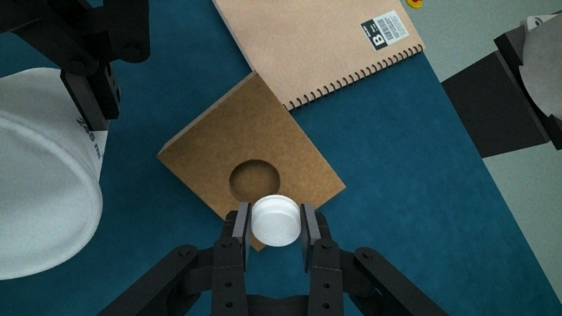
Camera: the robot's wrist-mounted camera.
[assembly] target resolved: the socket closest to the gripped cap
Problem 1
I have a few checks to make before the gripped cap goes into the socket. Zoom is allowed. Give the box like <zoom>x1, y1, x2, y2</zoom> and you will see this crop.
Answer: <zoom>200, 130, 360, 290</zoom>
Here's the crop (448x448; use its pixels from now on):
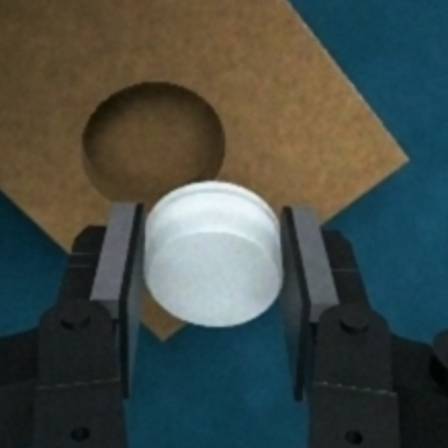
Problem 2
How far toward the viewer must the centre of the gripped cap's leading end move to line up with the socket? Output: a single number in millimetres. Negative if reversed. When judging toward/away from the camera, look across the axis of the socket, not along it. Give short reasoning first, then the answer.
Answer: Leading end at (212, 233), socket at (154, 149)
Gap along the axis ≈ 22.9 mm
Pushed straight in, it lands at (201, 184)
Its miss has a component of 43.6 px away from the viewer
Scale that way ≈ 3.55 px/mm
Offset = 43.6 / 3.55 = 12.3 mm
Final answer: 12.3
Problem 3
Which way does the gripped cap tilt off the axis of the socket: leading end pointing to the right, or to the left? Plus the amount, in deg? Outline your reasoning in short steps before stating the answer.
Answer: Leading end at (212, 233)
10 mm back along its center line: (212, 264)
If it were straight, that would be at (217, 258)
The difference has a component of 6.5 px to the left
At about 4.6 px/mm, that's 6.5 / 4.6 = 1.4 mm
Its tail end leans asin(1.4 / 10) = 8° that way, so its leading end points to the right
Final answer: 8° right
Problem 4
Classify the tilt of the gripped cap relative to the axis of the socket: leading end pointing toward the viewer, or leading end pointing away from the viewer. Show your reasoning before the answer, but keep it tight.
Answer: If it were straight, the gripped cap would be seen about 33° from end-on
It's seen about 41° from end-on
Its tail end leans 41 - 33 = 8° away from the viewer, so its leading end points toward the viewer
Final answer: toward
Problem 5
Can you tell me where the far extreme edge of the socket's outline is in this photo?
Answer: (165, 211)
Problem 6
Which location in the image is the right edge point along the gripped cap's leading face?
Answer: (279, 227)
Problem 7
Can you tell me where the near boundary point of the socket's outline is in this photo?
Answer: (141, 82)
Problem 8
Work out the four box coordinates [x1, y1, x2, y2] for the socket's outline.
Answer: [81, 82, 225, 212]
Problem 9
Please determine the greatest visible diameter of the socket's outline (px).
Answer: 146
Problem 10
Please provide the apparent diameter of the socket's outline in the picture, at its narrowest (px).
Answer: 129
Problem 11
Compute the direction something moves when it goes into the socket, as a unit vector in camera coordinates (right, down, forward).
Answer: [-0.14, -0.36, 0.92]
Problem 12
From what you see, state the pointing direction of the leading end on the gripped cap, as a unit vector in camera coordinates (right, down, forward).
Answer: [-0.01, -0.50, 0.87]
